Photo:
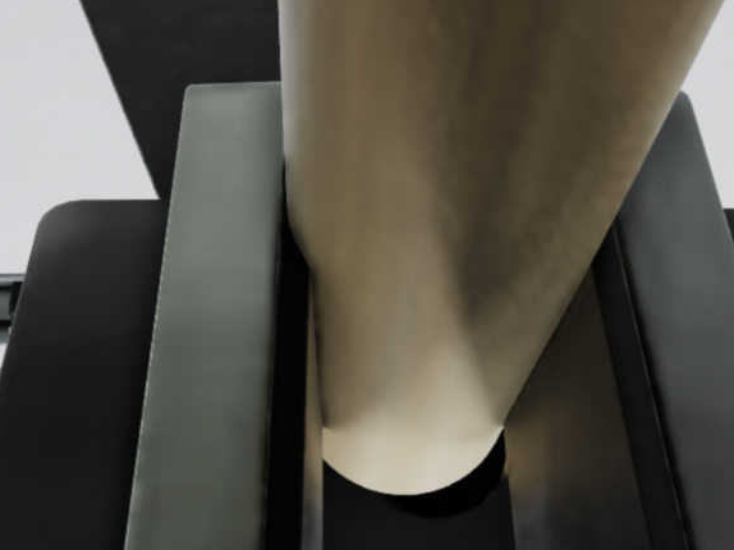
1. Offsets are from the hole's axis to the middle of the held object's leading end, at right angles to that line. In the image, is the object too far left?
Yes
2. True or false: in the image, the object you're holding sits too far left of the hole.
True
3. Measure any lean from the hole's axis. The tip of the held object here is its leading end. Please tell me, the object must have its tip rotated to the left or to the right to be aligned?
To the right.
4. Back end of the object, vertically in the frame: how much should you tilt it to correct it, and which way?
10°, down
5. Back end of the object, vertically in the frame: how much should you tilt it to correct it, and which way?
10°, down
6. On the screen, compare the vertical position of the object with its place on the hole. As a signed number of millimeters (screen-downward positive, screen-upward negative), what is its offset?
-0.9 mm
